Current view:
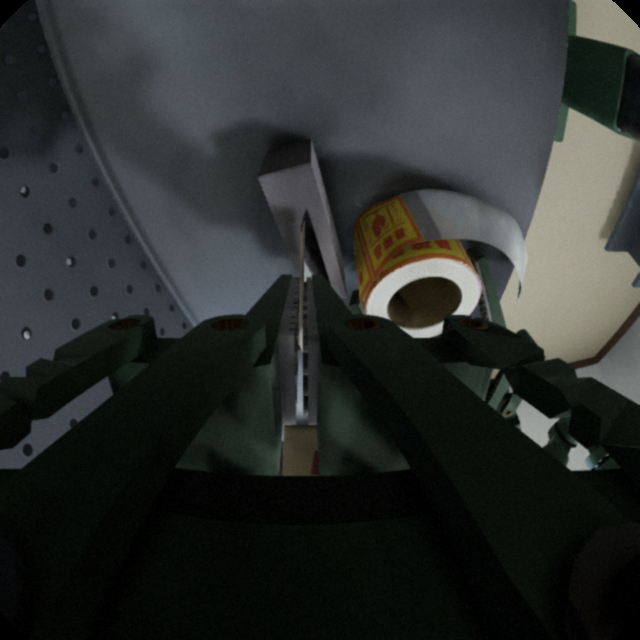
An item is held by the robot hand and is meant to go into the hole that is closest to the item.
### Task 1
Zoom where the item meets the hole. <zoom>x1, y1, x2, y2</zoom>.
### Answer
<zoom>250, 160, 400, 310</zoom>
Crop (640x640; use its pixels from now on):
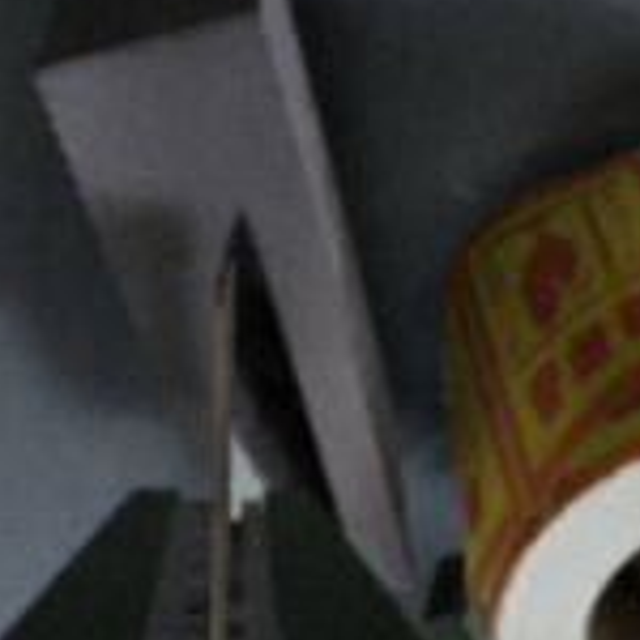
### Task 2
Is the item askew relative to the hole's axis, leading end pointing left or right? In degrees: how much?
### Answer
0 degrees
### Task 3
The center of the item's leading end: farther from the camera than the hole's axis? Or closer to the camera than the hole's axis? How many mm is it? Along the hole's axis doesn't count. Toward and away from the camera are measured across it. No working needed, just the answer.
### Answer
farther, 1.6 mm
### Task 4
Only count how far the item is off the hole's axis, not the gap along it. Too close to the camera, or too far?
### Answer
Too far.
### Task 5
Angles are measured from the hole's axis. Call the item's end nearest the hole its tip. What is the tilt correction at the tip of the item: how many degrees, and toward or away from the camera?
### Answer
6° away from the camera
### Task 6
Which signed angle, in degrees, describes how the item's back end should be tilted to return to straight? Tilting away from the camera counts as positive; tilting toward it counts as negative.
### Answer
-6°
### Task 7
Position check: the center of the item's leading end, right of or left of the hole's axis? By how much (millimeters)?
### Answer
left, 0.3 mm
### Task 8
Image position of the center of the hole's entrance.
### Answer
(264, 400)
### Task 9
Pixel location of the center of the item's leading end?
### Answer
(262, 426)
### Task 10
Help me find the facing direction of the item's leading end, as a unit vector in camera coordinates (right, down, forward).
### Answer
[-0.03, -0.84, 0.54]
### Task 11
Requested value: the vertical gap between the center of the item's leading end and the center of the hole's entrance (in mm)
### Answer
2.9 mm
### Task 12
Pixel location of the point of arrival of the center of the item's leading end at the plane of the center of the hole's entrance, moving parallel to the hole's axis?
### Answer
(261, 411)
